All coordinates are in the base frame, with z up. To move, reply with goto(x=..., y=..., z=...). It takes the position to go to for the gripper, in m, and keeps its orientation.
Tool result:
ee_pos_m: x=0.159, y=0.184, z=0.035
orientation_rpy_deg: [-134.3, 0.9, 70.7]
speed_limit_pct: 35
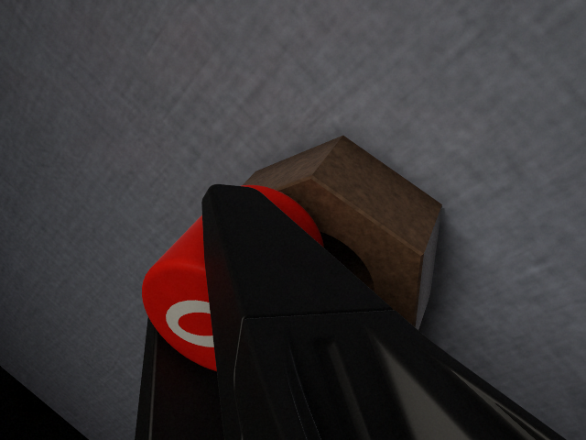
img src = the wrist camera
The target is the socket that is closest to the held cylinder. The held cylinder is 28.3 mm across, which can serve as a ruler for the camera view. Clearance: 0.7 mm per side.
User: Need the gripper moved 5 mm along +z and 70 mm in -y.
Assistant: goto(x=0.159, y=0.114, z=0.040)
